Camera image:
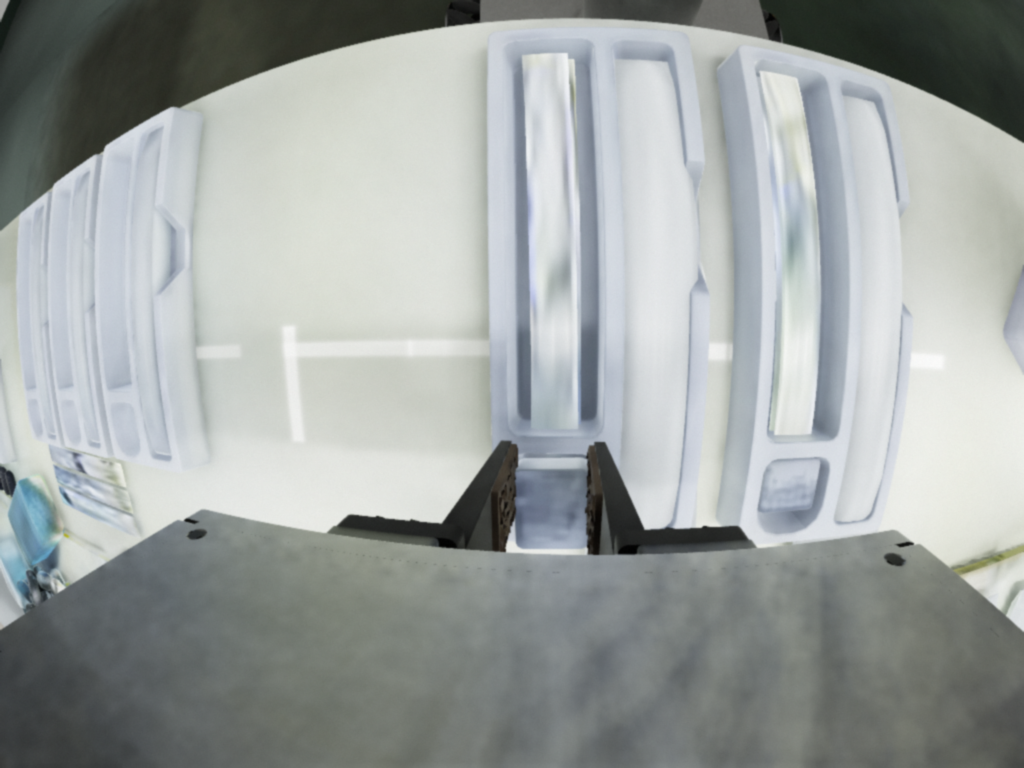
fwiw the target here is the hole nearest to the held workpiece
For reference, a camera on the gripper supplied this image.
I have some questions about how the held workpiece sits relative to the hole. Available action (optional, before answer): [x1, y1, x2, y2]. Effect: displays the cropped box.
[450, 390, 670, 610]
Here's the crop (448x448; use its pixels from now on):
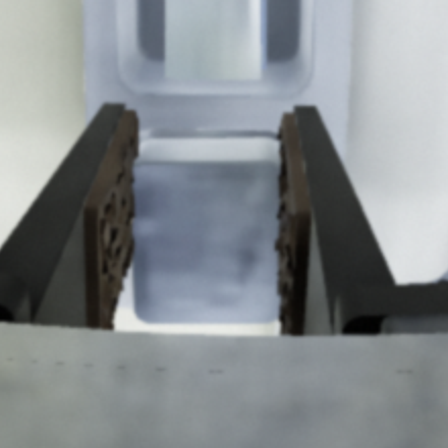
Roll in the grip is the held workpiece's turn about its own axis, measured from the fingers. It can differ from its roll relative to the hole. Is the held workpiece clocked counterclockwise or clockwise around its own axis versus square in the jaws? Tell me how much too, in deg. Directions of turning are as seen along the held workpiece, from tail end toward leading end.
Counterclockwise, 2 deg
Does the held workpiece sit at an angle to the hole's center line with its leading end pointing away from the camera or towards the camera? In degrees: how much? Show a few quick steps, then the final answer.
Leading end at (210, 214)
10 mm back along its center line: (208, 233)
If it were straight, that would be at (207, 236)
The difference has a component of 3.6 px towards the camera
At about 4.83 px/mm, that's 3.6 / 4.83 = 0.7 mm
Its tail end leans asin(0.7 / 10) = 4° that way, so its leading end points away from the camera
Answer: Away, 4 deg
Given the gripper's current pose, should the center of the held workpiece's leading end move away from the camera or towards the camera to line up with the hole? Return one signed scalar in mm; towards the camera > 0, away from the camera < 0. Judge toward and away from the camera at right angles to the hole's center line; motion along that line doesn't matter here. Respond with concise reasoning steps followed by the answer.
Leading end at (210, 214), hole at (210, 209)
Gap along the axis ≈ 17.9 mm
Pushed straight in, it lands at (214, 179)
Its miss has a component of 29.5 px towards the camera
Scale that way ≈ 4.25 px/mm
Offset = 29.5 / 4.25 = 6.9 mm
Answer: -6.9
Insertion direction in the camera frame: [0.14, -0.18, 0.97]
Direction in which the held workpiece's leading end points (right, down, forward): [0.13, -0.10, 0.99]
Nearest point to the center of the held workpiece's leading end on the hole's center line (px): (206, 245)
